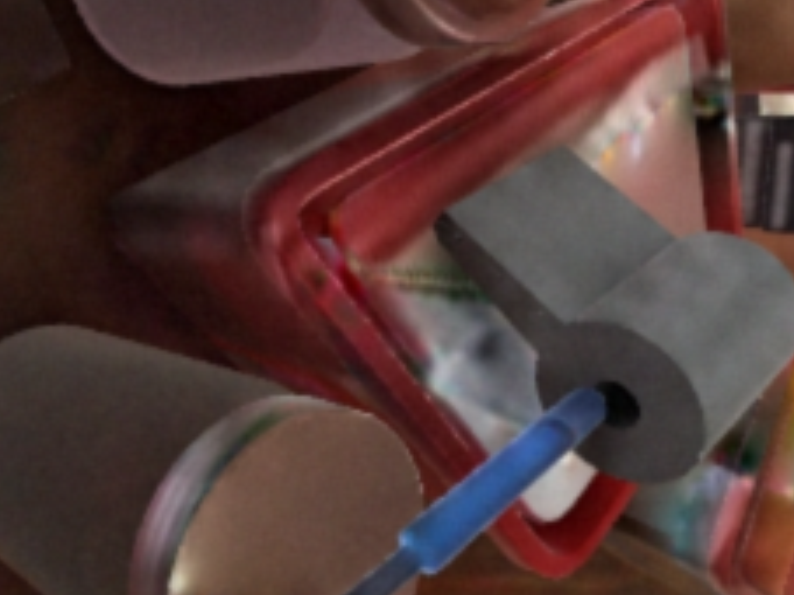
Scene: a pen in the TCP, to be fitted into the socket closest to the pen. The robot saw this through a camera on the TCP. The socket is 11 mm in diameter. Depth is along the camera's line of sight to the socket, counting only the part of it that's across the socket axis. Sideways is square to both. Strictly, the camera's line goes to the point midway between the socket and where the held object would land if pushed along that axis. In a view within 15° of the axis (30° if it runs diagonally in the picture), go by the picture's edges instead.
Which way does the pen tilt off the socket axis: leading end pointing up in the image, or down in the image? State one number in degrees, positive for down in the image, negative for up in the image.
+1
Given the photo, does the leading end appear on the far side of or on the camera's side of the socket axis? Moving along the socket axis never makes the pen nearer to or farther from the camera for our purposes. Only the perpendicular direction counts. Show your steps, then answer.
Leading end at [594, 400], socket at [614, 405]
Gap along the axis ≈ 0.4 mm
Pushed straight in, it lands at [595, 399]
Its miss has a component of 8.9 px away from the camera
Scale that way ≈ 3.71 px/mm
Offset = 8.9 / 3.71 = 2.4 mm
Answer: Far side
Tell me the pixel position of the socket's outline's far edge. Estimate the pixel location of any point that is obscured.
[599, 418]
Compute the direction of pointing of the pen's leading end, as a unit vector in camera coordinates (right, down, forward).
[0.72, -0.44, 0.54]
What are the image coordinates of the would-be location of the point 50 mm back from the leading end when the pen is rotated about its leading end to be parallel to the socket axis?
[435, 542]
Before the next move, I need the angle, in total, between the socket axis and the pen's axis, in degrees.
1 degree
